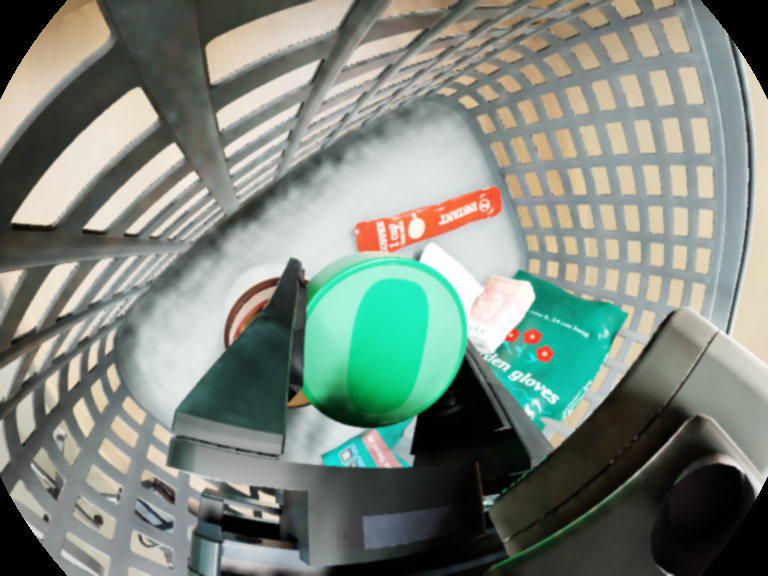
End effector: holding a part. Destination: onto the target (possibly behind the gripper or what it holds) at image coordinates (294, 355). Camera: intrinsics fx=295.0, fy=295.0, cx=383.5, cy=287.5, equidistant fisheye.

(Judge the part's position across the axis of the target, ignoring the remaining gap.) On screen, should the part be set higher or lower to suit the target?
lower

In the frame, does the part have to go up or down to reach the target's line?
It has to go down in the frame.

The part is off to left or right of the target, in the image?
Right

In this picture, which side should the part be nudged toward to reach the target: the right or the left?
It should be nudged toward the left.

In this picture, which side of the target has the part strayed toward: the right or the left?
It has strayed toward the right.

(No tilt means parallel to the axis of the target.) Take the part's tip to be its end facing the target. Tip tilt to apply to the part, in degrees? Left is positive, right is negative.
+9°

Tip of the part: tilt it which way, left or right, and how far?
9° to the left
